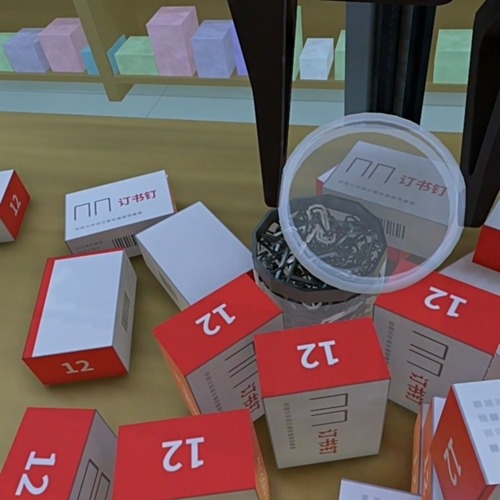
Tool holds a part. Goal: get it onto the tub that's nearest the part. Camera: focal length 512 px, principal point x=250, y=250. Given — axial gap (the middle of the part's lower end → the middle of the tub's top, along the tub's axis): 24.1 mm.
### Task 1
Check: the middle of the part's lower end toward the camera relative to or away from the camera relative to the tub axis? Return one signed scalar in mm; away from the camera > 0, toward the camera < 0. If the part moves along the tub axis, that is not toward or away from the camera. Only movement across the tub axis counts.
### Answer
-8.8

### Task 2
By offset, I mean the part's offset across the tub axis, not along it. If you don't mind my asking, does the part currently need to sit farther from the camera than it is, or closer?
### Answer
farther

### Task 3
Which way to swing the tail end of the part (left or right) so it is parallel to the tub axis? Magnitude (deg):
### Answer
4° left

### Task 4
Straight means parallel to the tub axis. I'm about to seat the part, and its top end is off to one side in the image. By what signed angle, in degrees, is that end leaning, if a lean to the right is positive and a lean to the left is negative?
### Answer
4°

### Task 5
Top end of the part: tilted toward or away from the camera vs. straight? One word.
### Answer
toward

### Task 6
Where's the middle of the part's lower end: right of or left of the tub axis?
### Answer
right

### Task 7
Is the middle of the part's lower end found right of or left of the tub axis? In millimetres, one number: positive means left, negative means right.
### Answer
-16.4
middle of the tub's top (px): x=317, y=238
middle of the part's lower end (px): x=367, y=205
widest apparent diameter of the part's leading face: 181 px
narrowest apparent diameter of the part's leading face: 169 px
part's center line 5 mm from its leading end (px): x=369, y=200
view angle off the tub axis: 44°
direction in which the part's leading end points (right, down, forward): [0.09, 0.22, 0.97]
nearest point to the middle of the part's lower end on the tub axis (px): x=315, y=187
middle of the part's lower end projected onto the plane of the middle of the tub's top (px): x=364, y=257
